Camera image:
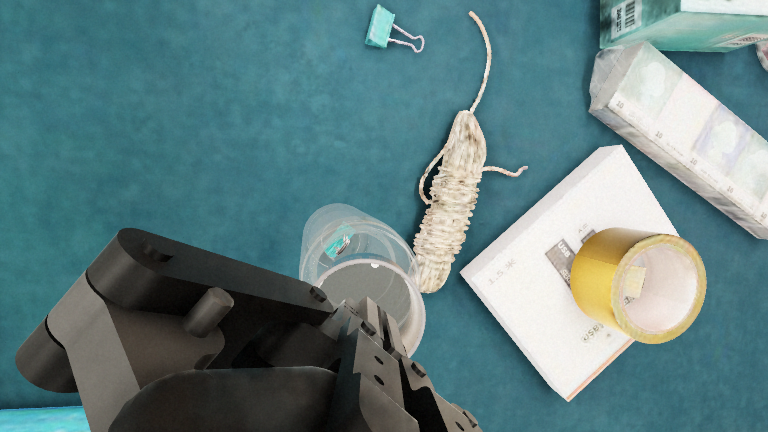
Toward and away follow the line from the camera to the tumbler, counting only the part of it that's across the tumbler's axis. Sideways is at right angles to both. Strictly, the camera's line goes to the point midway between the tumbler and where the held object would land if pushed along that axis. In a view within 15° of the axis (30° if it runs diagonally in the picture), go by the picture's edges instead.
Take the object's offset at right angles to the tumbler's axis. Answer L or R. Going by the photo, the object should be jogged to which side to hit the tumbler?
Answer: R
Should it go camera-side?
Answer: Yes.
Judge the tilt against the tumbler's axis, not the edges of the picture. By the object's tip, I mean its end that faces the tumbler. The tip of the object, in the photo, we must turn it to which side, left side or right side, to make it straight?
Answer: left
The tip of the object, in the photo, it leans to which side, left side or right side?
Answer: right
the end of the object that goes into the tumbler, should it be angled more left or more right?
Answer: left
